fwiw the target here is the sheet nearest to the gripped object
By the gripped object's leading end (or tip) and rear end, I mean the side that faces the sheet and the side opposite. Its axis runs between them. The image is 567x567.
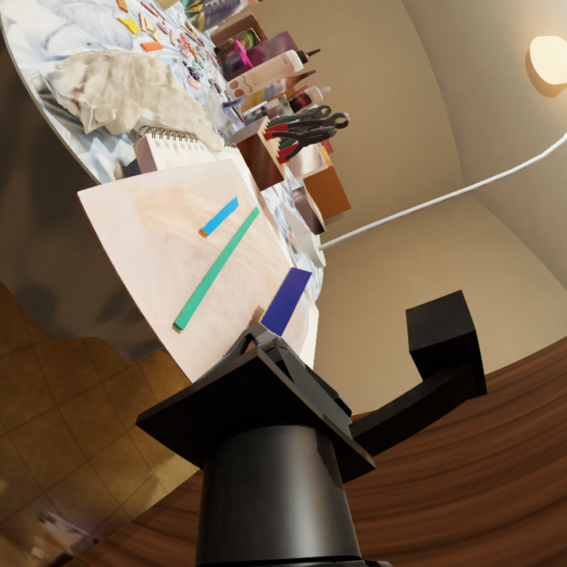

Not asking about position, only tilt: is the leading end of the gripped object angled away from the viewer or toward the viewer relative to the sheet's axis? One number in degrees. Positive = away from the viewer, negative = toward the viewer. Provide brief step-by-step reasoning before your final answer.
If it were straight, the gripped object would be seen about 70° from end-on
It's seen about 51° from end-on
Its rear end leans 70 - 51 = 19° toward the viewer, so its leading end points away from the viewer
Answer: 19
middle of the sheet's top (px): (250, 279)
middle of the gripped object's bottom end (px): (283, 301)
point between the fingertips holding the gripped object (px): (263, 338)
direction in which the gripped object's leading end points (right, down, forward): [-0.73, 0.30, 0.61]
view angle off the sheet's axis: 65°
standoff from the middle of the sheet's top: 32.6 mm
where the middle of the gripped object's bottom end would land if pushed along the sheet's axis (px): (250, 312)
